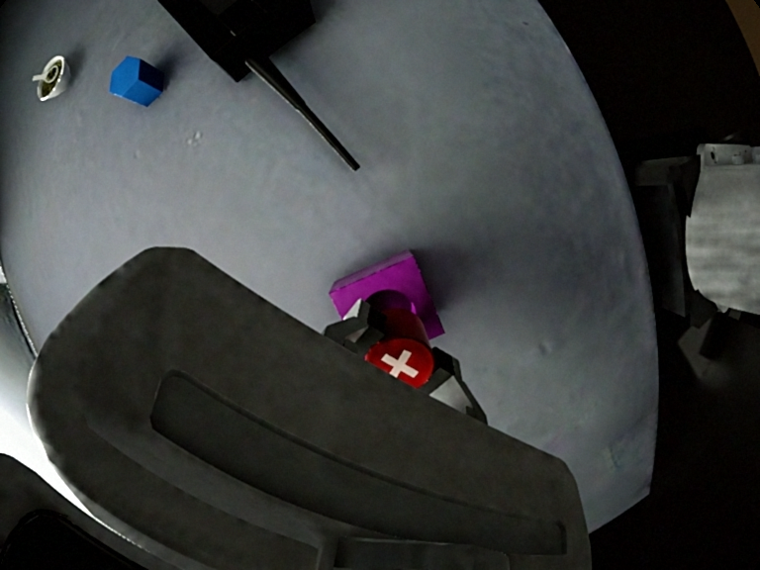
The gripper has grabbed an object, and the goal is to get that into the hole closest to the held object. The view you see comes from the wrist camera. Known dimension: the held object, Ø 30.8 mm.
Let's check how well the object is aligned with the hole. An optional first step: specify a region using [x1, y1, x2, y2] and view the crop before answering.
[340, 250, 460, 370]
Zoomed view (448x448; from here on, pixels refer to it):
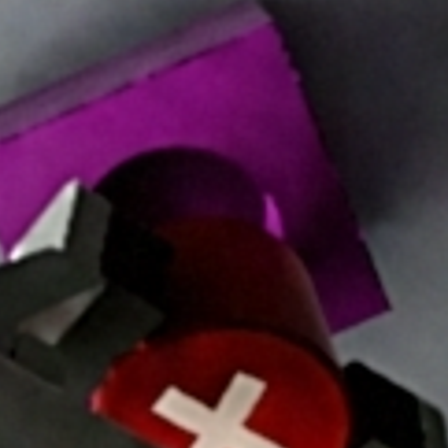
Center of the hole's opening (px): x=177, y=249
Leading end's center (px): x=206, y=314
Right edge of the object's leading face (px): x=314, y=292
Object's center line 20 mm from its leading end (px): x=218, y=389
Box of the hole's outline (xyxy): [71, 146, 282, 346]
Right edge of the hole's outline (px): x=281, y=227
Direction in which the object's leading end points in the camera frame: [-0.03, -0.33, 0.94]
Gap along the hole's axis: 13.1 mm
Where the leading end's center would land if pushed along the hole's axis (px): x=199, y=282
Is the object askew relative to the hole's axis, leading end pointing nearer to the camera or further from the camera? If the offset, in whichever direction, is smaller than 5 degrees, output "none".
Nearer
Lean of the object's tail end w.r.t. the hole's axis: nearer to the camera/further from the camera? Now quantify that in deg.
7 degrees further
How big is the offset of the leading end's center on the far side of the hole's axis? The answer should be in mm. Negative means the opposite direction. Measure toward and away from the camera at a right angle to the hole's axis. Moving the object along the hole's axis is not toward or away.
+5.9
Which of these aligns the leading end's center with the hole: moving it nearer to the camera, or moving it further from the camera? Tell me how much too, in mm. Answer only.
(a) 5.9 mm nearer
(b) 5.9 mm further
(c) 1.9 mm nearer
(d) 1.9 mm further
a
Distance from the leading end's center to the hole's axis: 6.3 mm
